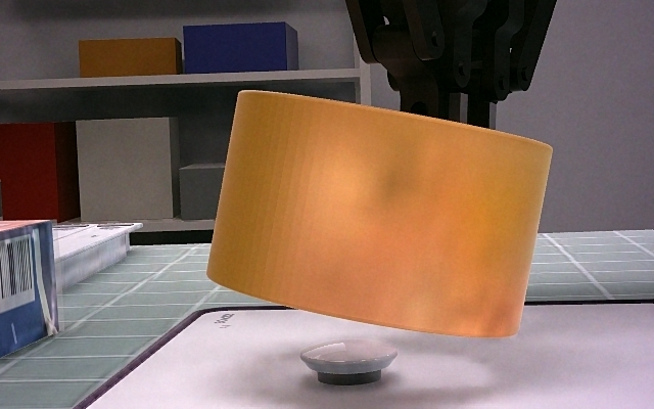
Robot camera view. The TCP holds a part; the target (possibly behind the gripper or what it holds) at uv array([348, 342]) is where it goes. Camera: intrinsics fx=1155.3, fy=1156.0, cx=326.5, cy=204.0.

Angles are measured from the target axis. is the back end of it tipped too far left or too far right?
right

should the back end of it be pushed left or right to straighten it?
left

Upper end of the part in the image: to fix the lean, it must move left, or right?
left

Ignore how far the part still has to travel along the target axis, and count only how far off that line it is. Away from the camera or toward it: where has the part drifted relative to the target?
Away from it

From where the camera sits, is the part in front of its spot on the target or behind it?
behind

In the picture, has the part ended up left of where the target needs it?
No

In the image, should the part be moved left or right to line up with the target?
Left

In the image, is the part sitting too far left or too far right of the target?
Right

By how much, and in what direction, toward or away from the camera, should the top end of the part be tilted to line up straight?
3° toward the camera
